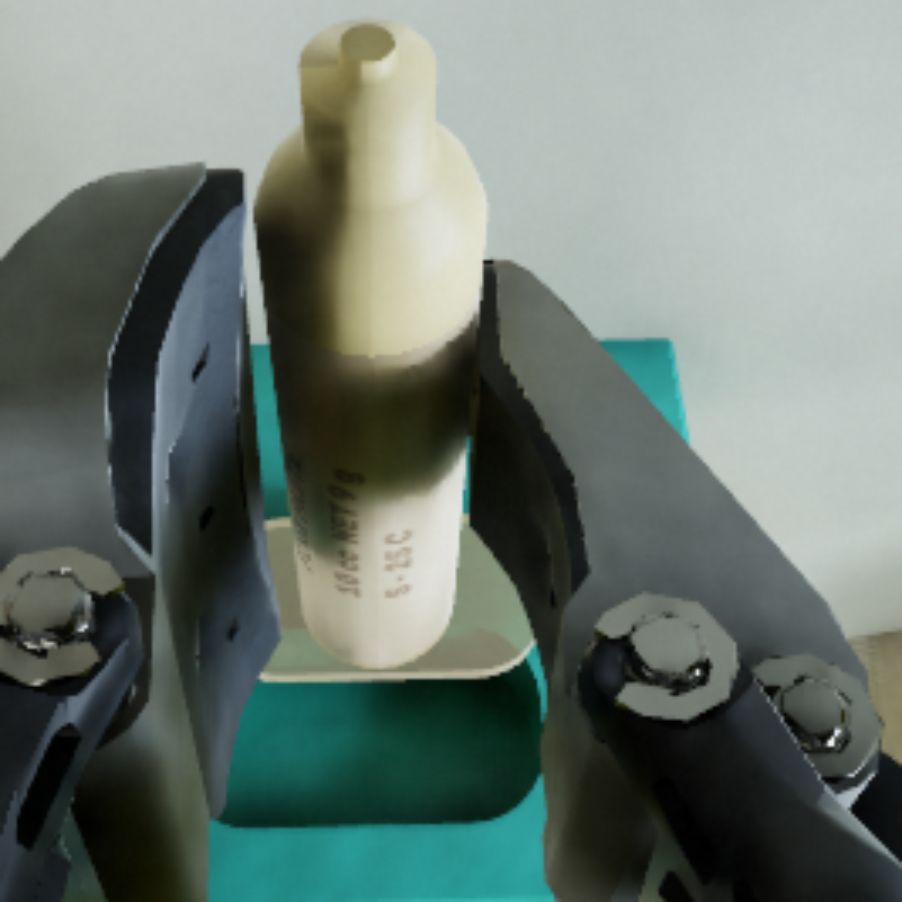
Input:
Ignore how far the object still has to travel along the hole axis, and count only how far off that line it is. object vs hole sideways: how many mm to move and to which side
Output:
2.5 mm, left
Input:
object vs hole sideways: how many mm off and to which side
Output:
2.5 mm, right
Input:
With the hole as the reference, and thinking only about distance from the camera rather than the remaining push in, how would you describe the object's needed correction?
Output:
Closer to the camera
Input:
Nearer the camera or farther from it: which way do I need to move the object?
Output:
Nearer the camera.
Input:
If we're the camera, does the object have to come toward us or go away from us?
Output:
toward us
